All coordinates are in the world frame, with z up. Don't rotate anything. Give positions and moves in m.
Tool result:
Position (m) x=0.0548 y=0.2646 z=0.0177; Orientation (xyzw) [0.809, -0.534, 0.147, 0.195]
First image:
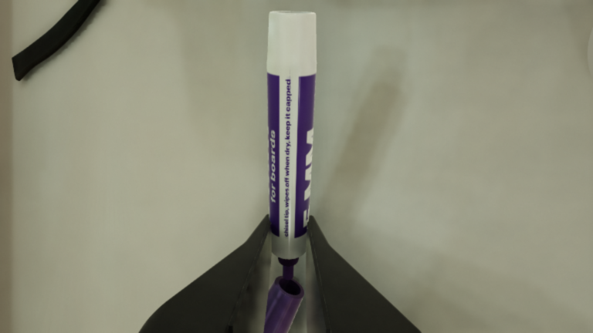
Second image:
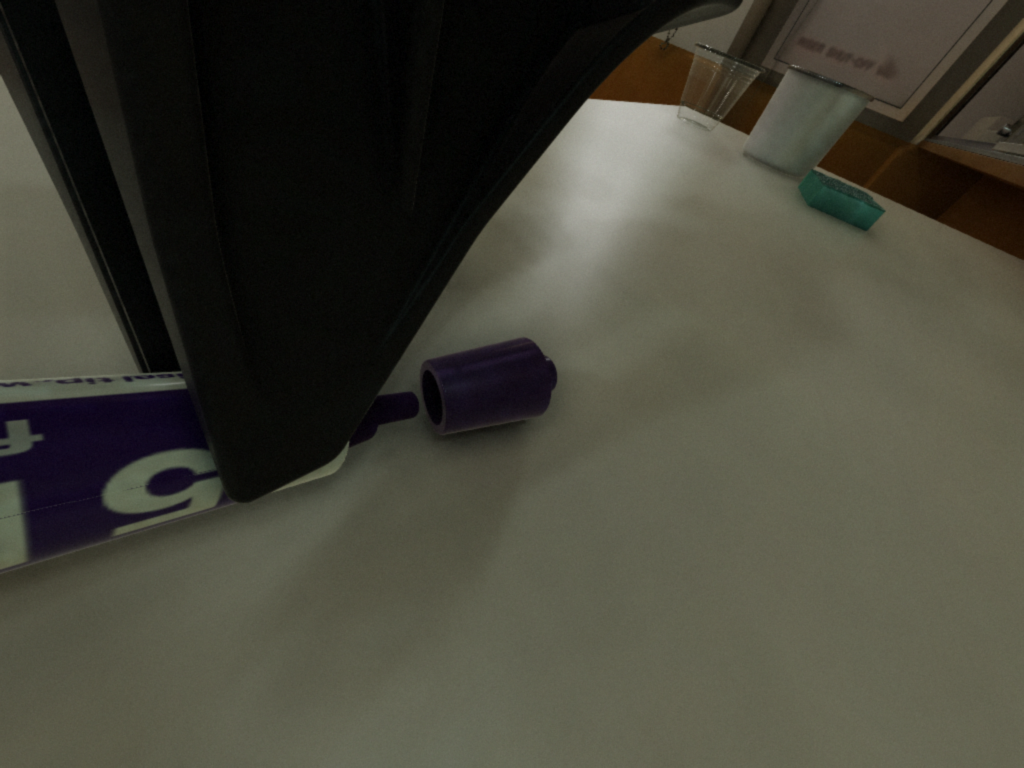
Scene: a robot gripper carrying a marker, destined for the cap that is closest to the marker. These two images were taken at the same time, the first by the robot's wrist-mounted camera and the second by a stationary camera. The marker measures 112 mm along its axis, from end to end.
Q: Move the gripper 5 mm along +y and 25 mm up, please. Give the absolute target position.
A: x=0.0548 y=0.2696 z=0.0427

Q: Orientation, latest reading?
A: [0.809, -0.534, 0.147, 0.195]
